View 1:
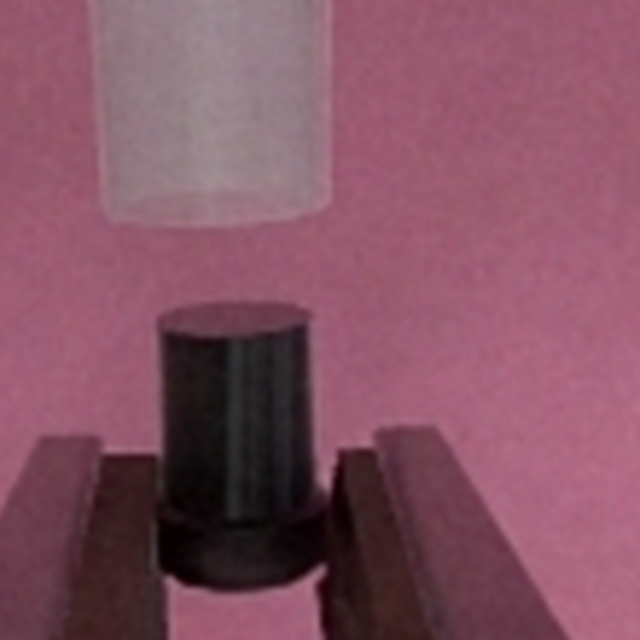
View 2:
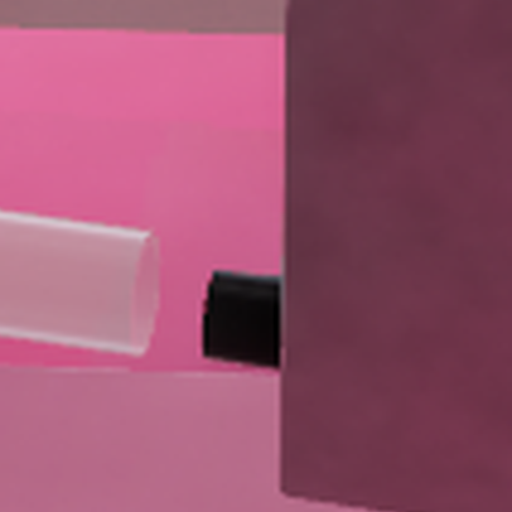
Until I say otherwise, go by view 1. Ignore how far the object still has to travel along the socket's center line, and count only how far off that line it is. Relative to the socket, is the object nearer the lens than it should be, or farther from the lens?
Farther
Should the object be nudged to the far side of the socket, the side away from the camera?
No
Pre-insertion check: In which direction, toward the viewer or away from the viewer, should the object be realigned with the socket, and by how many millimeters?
Toward the viewer, 1.5 mm
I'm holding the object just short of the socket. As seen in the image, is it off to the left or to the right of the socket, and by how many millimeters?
To the right, 0.7 mm
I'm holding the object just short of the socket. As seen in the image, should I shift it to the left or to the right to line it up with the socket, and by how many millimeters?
To the left, 0.7 mm
